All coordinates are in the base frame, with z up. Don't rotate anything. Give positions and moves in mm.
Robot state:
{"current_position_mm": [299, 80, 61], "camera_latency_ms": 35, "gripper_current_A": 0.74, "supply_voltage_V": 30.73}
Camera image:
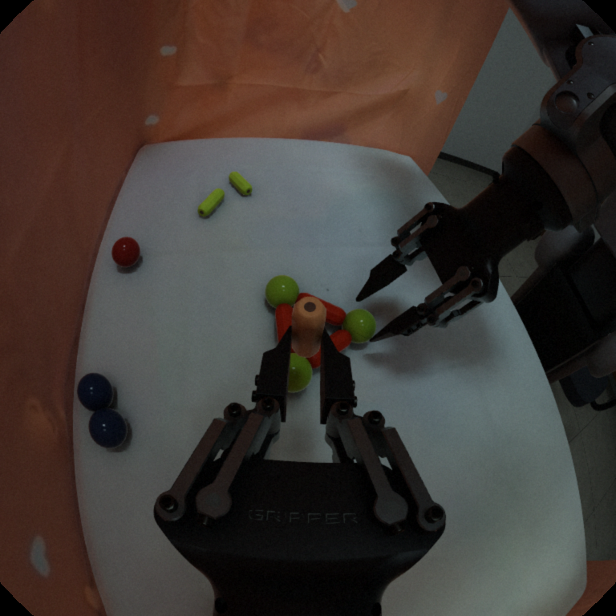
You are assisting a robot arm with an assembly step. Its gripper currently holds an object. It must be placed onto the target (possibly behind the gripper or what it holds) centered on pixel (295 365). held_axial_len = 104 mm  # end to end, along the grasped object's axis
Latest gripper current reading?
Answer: 0.74 A

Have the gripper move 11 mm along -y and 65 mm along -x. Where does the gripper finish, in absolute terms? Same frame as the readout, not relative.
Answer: [234, 69, 61]
